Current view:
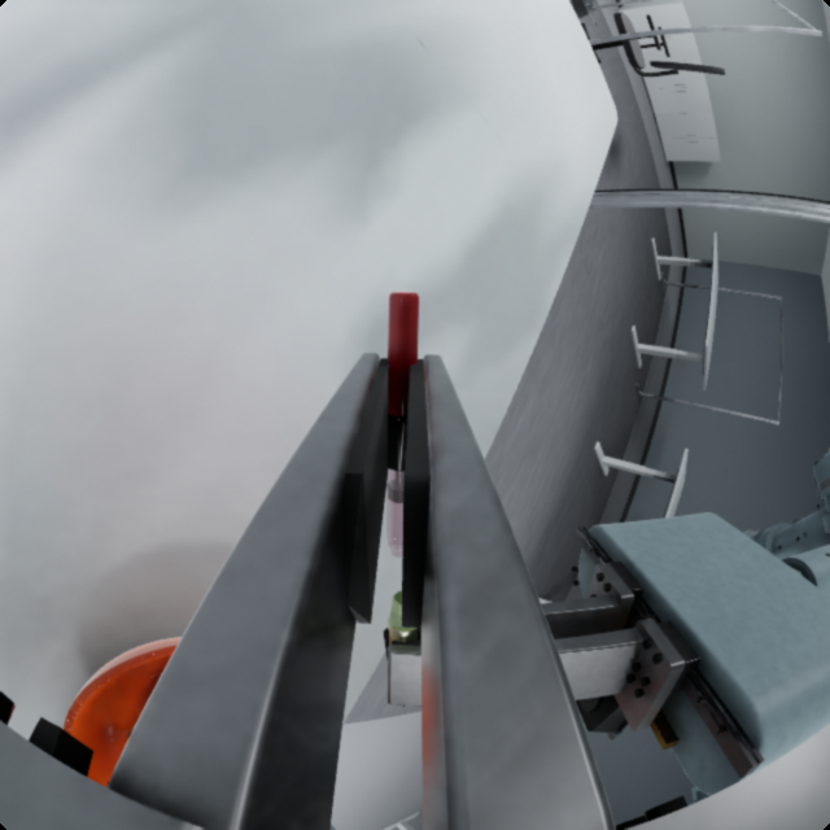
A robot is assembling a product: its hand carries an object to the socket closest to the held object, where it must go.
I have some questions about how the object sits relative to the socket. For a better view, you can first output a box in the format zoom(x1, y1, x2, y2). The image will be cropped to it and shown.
zoom(280, 430, 520, 670)
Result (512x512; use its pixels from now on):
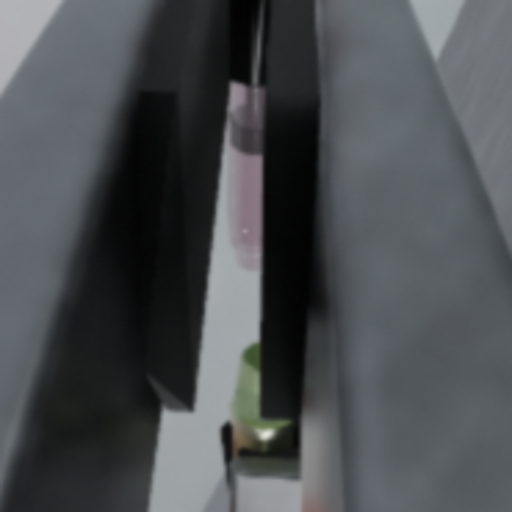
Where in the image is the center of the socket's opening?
(267, 356)
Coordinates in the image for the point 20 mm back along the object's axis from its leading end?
(256, 137)
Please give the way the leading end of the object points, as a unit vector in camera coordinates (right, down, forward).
[-0.03, 0.92, 0.40]
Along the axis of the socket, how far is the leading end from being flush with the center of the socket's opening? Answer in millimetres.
21 mm
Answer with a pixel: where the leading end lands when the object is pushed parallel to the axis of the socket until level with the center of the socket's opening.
(250, 374)
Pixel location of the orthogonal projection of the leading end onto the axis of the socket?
(273, 241)
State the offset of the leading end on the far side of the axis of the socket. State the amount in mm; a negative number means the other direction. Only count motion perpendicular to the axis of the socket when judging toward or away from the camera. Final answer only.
-4
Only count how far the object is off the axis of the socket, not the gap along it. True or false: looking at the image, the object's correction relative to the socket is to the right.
True
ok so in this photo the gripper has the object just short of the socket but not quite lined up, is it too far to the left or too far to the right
too far to the left
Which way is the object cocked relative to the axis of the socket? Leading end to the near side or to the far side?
Far side
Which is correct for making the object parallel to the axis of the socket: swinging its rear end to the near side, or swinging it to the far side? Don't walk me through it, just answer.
Far side
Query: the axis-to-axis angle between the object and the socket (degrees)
12 degrees
